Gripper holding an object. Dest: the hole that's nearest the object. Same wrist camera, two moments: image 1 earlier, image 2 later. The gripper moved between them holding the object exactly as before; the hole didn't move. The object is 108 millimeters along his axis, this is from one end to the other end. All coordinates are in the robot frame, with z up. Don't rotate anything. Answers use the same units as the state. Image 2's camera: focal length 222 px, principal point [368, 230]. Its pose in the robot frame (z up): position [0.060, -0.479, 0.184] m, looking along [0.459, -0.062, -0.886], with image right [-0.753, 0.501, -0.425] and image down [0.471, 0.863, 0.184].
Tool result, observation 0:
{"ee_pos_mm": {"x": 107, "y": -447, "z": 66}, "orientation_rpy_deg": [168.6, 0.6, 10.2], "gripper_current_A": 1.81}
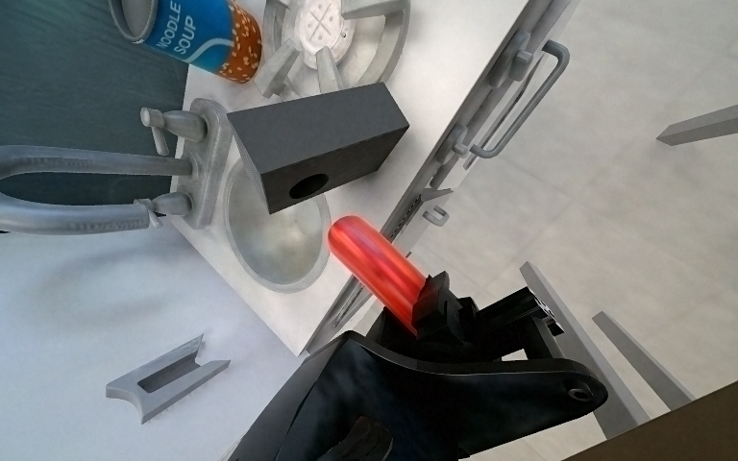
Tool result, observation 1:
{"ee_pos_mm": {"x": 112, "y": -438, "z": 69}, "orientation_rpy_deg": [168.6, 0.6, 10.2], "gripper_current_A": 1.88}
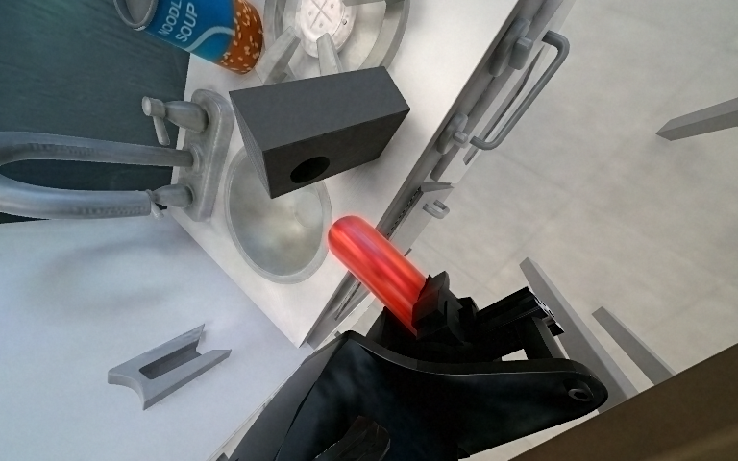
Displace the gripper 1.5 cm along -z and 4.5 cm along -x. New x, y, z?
{"x": 67, "y": -438, "z": 54}
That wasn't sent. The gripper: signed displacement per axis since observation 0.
{"x": 5, "y": 9, "z": 3}
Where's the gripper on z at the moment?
69 mm
